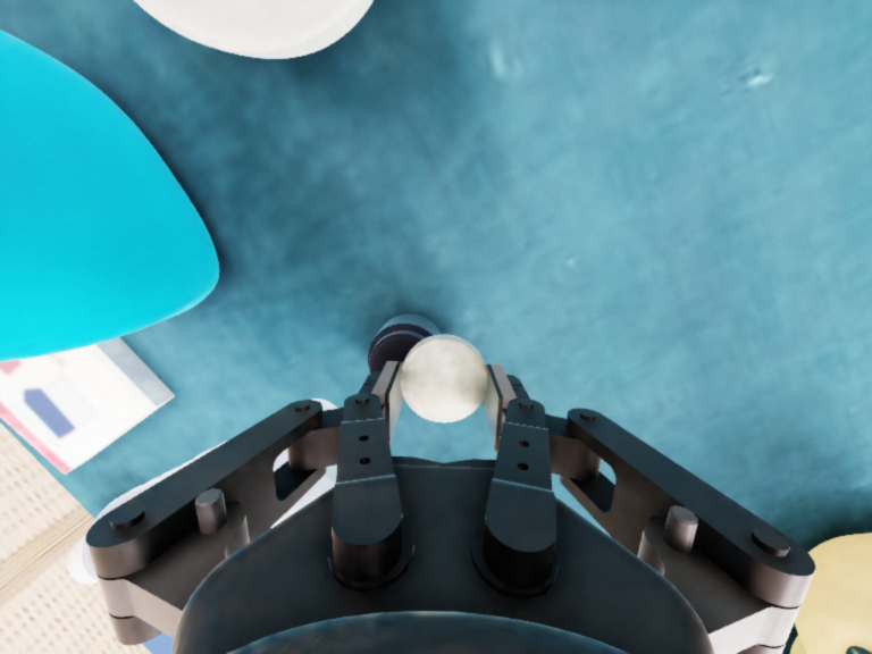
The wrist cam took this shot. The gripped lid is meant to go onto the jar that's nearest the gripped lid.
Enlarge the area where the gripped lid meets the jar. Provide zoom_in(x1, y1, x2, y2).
zoom_in(260, 250, 540, 530)
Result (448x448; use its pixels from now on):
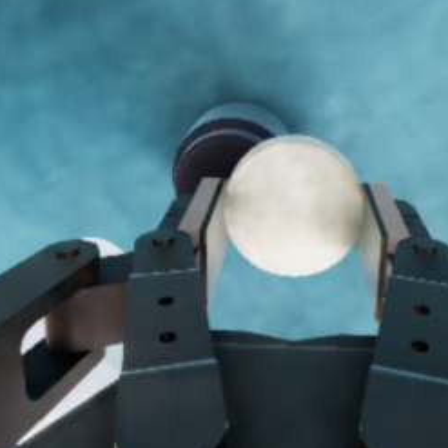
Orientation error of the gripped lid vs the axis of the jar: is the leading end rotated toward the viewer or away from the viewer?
Away
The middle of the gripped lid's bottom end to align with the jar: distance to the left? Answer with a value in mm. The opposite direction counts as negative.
20.3
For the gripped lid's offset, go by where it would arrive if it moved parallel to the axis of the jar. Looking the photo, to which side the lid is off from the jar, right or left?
Right
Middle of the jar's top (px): (228, 189)
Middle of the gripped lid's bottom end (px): (293, 199)
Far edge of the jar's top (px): (219, 238)
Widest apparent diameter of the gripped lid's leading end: 133 px
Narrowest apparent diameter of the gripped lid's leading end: 126 px
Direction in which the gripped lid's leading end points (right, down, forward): [0.03, -0.19, 0.98]
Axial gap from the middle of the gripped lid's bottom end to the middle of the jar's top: 5.4 mm
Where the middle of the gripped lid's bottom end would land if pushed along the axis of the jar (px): (293, 192)
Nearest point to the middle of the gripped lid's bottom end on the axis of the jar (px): (225, 196)
